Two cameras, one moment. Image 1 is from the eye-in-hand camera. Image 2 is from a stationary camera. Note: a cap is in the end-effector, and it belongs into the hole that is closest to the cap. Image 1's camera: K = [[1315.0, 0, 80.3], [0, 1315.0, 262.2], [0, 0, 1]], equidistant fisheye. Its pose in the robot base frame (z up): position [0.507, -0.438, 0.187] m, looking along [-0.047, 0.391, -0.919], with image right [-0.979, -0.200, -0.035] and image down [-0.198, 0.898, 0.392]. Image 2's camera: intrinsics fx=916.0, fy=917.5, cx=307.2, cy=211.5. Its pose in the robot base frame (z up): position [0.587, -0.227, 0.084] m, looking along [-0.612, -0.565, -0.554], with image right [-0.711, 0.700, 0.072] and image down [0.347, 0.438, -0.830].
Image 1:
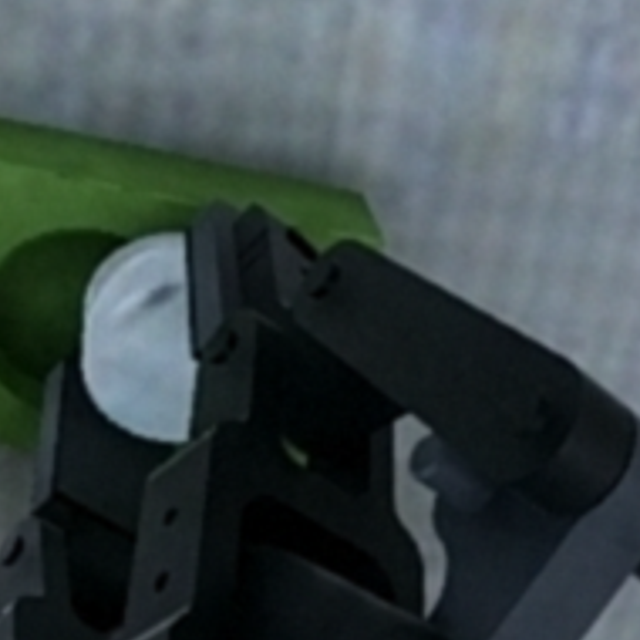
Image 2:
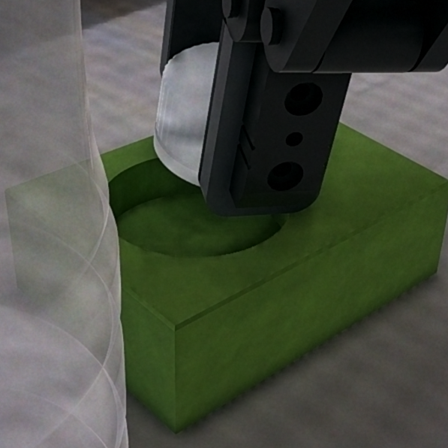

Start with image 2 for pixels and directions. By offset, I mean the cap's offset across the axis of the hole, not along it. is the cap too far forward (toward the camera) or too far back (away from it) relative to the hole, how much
too far back, 15.3 mm

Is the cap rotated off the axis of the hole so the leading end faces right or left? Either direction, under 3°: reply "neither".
left

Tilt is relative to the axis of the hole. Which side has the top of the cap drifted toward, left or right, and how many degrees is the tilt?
Right, 6°

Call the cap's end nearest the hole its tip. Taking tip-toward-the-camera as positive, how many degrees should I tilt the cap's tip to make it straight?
6 degrees

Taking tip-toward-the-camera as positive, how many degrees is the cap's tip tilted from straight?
-6 degrees

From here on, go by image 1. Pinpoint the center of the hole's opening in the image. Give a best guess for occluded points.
(81, 326)

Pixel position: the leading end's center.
(177, 312)

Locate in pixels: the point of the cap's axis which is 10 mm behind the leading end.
(178, 347)

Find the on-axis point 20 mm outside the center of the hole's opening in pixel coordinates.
(76, 383)

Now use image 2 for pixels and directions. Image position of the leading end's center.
(230, 146)

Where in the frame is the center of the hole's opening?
(196, 200)

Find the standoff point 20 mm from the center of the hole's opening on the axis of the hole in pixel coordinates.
(196, 107)

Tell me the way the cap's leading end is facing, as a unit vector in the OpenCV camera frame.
[-0.18, 0.77, 0.62]

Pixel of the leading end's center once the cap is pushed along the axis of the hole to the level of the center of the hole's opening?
(229, 160)

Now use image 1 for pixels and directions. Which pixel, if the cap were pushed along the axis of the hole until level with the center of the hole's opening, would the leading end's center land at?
(176, 304)

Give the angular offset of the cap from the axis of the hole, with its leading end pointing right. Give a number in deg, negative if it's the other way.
1

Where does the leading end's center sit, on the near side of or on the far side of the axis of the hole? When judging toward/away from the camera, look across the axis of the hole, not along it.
near side

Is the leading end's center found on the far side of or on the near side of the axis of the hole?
near side
